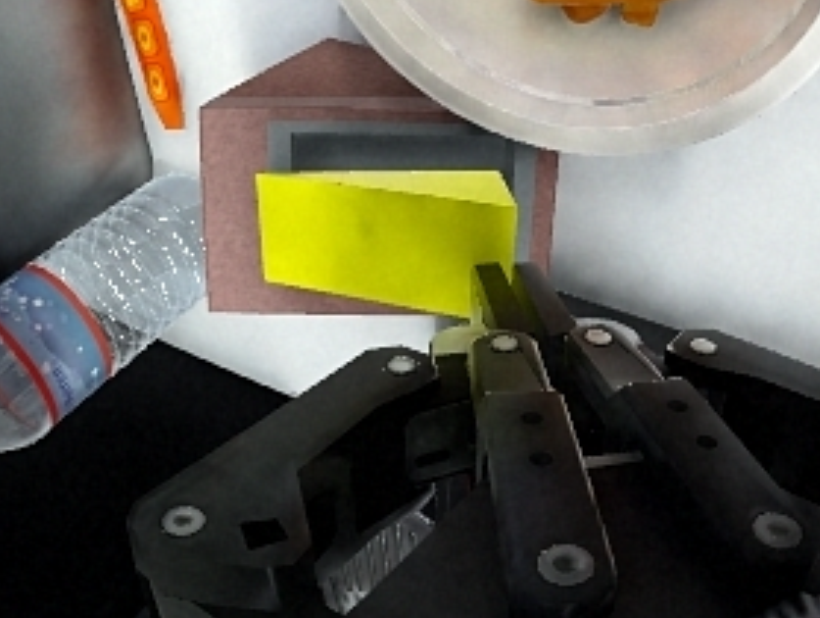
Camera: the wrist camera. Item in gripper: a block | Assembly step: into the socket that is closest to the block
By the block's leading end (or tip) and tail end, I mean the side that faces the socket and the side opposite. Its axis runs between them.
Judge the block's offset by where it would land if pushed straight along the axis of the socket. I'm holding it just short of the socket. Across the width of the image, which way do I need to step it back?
To the right.

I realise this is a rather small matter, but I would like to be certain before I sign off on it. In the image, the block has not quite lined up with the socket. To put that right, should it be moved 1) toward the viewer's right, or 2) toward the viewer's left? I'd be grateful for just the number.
1

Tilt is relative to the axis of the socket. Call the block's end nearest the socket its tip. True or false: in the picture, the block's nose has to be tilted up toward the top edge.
False

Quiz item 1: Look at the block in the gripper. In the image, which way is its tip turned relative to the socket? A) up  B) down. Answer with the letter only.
A
